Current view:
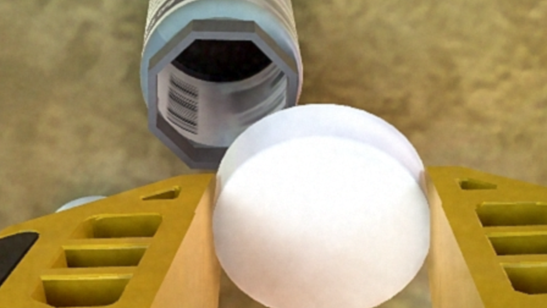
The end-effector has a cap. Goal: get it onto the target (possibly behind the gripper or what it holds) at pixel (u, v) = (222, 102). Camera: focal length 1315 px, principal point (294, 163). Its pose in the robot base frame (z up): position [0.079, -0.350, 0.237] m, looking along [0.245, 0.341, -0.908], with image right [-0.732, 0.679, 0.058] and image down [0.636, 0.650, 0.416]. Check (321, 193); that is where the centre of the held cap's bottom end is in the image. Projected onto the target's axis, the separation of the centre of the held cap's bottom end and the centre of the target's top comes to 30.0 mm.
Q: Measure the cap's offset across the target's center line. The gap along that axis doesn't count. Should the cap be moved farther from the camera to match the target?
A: No
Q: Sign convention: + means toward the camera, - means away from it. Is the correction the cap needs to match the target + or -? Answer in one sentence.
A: The correction is +.
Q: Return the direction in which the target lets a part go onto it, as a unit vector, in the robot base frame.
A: [0.00, 0.00, -1.00]
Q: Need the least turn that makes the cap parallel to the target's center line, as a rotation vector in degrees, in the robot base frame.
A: [4, -9, 0]
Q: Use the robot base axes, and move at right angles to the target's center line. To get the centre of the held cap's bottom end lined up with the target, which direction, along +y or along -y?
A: -y
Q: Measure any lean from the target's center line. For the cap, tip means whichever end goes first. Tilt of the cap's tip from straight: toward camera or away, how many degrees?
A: Toward, 8°
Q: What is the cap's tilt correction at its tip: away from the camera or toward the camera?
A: The tip needs 8° away from the camera.
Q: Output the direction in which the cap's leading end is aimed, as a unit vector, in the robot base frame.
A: [-0.15, -0.06, -0.99]
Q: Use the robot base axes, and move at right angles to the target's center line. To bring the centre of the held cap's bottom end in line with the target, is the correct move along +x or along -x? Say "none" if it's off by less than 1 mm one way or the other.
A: +x
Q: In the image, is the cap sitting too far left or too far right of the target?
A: Right
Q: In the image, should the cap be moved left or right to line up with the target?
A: Left
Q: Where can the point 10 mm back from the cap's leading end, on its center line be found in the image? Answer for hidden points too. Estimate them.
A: (321, 231)
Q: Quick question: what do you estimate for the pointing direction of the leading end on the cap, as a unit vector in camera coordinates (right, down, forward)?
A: [0.01, -0.55, 0.84]
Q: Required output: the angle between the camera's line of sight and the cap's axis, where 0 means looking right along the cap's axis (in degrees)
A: 35°
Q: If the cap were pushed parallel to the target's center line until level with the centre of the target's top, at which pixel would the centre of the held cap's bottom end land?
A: (308, 119)
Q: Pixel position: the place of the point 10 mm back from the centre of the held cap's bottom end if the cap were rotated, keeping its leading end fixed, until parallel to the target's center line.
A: (326, 223)
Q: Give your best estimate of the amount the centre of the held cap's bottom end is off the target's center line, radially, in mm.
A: 15.4 mm
